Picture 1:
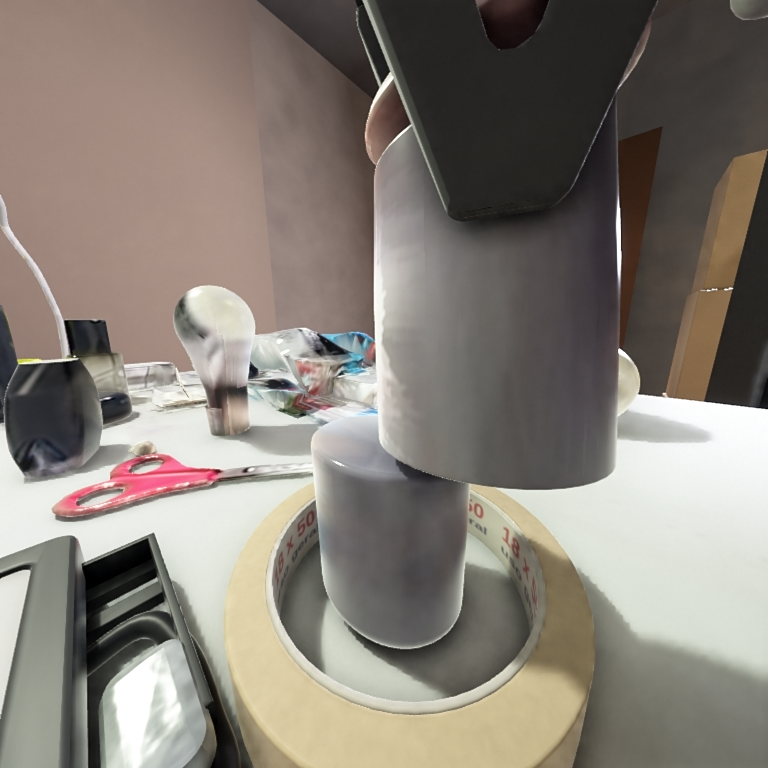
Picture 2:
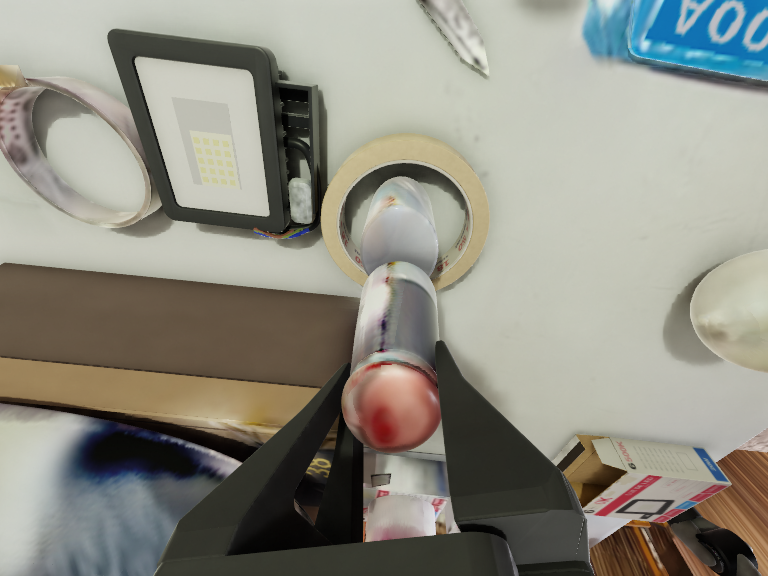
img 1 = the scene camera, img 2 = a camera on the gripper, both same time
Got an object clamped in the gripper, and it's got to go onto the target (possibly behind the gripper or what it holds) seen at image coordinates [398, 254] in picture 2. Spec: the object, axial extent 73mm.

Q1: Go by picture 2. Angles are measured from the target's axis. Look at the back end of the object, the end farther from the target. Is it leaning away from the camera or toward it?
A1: Toward it

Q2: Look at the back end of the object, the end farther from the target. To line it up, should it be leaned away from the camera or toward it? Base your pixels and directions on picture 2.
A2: Away

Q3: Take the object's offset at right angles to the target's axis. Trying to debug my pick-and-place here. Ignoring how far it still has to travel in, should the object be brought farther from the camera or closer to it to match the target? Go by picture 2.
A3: Closer
